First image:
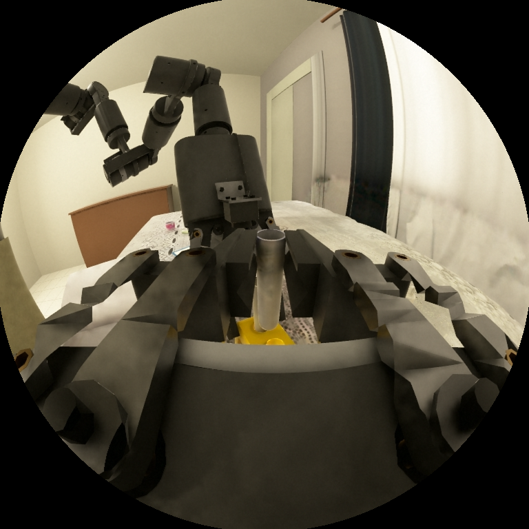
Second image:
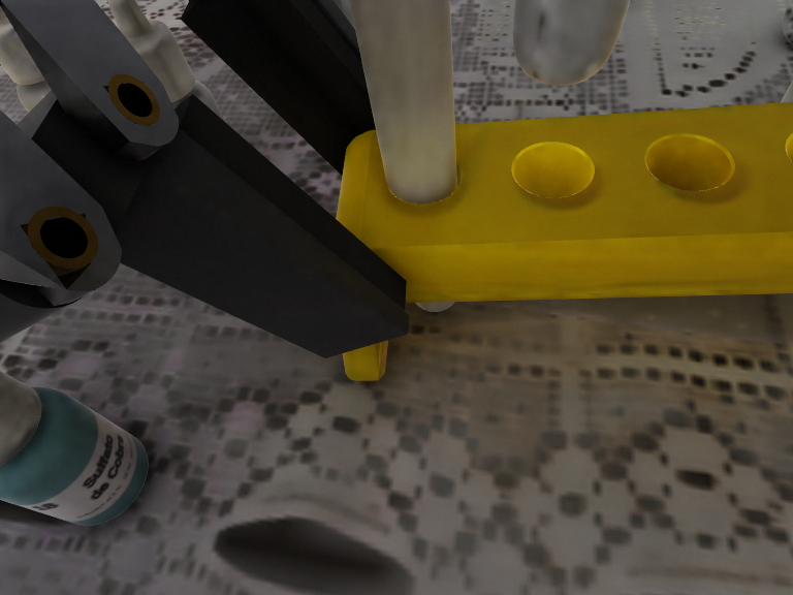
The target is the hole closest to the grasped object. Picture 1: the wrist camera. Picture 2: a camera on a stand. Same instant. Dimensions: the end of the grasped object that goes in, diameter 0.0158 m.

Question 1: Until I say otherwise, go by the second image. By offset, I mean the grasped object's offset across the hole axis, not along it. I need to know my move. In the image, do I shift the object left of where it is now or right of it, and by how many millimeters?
Right of it, 1.9 mm
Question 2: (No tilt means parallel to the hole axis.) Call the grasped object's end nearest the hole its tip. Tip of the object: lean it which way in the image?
Right
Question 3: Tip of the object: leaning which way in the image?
Left
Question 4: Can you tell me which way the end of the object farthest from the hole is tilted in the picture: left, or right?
Right
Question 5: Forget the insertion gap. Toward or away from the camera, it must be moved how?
Away from the camera
